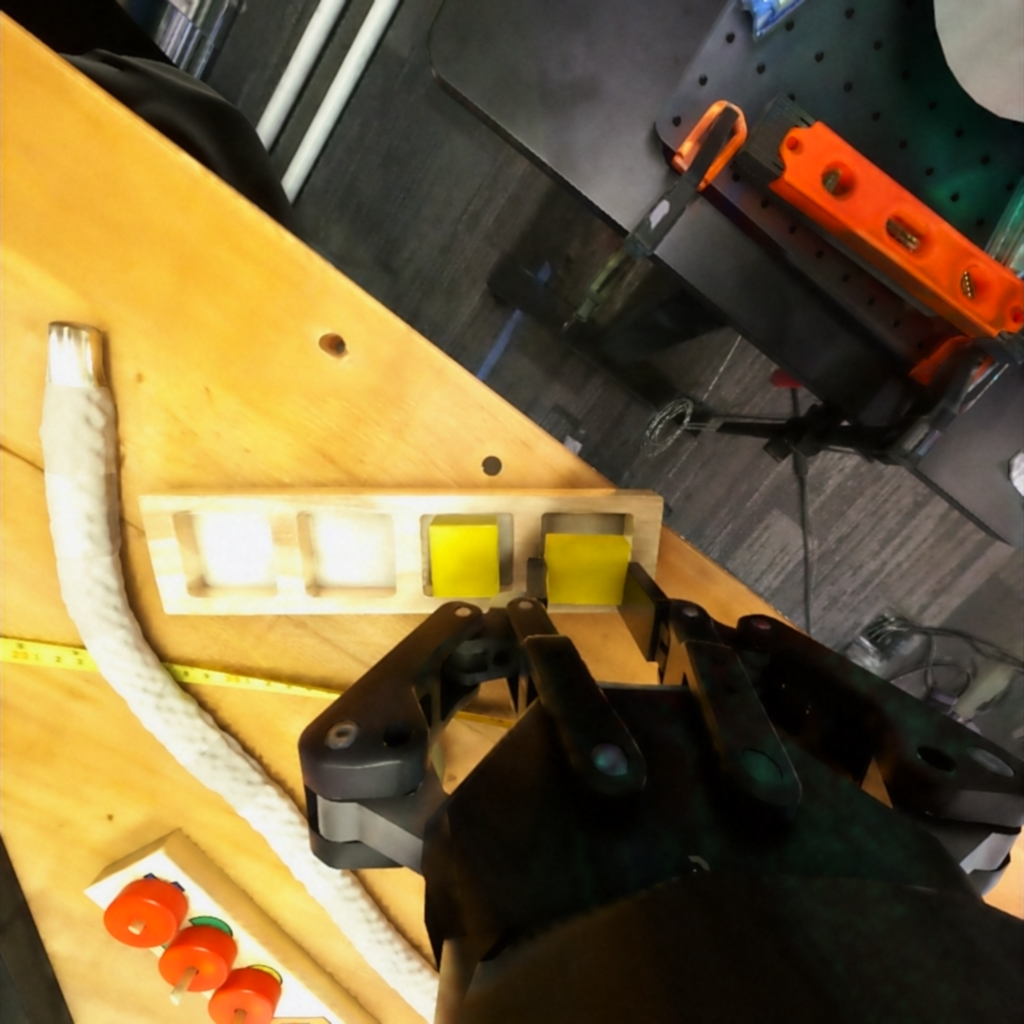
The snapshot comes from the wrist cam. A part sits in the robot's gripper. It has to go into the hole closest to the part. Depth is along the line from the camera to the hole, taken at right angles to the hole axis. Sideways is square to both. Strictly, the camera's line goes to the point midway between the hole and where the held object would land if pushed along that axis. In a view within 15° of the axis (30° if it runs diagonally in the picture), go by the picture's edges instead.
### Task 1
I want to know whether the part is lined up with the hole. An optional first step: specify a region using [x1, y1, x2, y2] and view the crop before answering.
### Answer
[480, 420, 690, 630]
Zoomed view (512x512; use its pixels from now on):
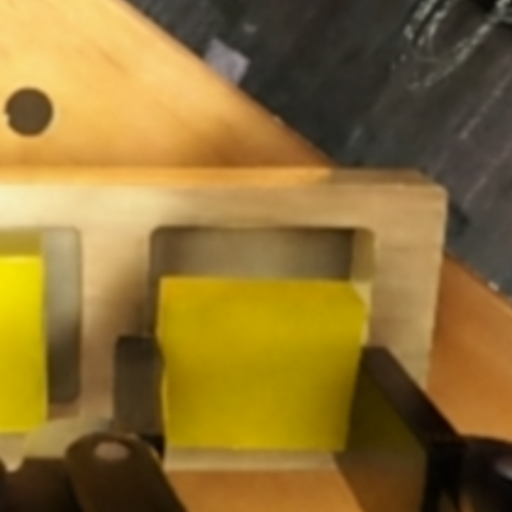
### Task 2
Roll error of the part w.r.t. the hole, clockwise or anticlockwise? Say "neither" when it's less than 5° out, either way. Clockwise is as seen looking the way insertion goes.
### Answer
neither
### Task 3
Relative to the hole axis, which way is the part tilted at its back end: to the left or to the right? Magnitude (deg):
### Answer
3° left
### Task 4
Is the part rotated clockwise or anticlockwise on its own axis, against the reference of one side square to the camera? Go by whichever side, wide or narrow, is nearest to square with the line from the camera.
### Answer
clockwise
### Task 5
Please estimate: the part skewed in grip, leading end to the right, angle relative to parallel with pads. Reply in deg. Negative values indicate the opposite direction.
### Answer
0
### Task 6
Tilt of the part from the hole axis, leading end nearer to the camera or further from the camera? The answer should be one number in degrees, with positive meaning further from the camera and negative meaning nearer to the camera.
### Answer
-2
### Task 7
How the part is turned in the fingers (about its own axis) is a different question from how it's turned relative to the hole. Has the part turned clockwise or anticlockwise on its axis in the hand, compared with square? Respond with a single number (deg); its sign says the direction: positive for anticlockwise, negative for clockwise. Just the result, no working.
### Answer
1
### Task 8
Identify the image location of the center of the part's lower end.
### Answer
(248, 349)
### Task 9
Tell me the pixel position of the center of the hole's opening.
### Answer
(256, 331)
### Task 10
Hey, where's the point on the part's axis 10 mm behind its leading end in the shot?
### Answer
(257, 376)
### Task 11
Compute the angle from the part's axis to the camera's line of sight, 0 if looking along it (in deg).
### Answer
27
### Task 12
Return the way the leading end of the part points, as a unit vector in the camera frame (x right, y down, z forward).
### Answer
[0.01, -0.31, 0.95]
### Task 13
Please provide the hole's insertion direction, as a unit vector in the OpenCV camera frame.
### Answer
[-0.02, -0.24, 0.97]
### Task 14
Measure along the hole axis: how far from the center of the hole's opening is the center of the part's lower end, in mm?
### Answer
5.9 mm
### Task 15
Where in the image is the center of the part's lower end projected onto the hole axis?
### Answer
(263, 343)
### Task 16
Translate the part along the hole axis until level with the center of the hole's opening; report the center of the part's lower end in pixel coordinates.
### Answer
(241, 337)
